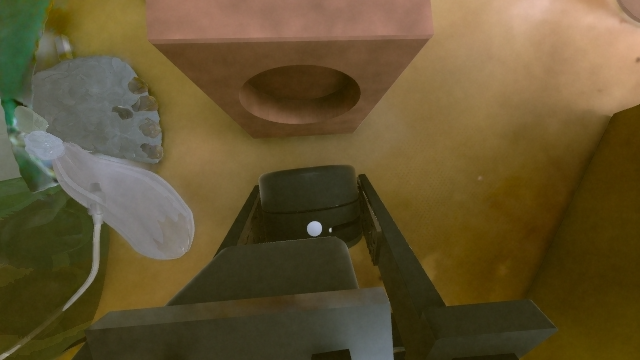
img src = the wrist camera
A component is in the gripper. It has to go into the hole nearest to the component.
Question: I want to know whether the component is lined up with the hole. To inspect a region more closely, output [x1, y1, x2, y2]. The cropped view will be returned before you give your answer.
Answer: [110, 0, 440, 330]
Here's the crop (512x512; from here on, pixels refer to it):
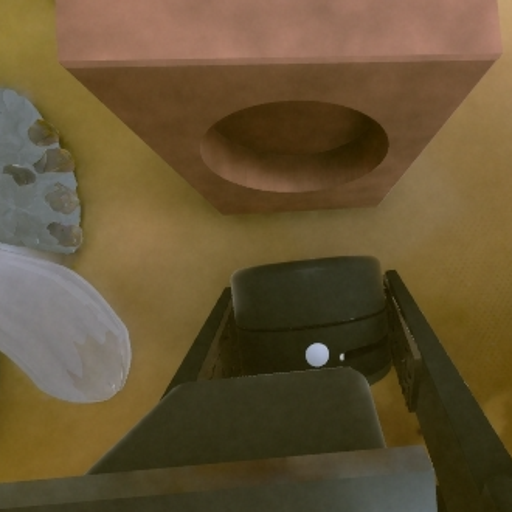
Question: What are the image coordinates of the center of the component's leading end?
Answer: (305, 262)
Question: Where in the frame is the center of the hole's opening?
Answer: (297, 160)
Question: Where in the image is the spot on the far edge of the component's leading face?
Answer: (305, 264)
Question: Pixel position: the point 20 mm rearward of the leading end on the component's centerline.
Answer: (311, 314)
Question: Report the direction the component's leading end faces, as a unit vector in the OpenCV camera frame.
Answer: [-0.11, -0.99, -0.03]
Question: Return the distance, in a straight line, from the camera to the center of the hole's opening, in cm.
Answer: 9.8 cm
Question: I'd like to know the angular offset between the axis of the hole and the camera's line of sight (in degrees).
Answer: 65
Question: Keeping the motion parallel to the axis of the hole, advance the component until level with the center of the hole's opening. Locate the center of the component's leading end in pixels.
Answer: (300, 184)
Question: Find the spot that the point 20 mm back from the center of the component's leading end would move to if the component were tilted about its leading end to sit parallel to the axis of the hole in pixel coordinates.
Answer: (309, 315)
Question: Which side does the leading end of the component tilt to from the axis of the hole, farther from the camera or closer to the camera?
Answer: closer
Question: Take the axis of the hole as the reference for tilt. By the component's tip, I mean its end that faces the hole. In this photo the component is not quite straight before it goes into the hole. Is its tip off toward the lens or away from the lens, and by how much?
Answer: Toward the lens, 4°
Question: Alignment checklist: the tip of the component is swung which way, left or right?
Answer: left
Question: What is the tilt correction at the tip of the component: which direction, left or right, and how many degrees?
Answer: Right, 2°
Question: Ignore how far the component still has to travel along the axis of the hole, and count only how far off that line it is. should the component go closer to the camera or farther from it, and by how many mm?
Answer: closer to the camera, 20 mm
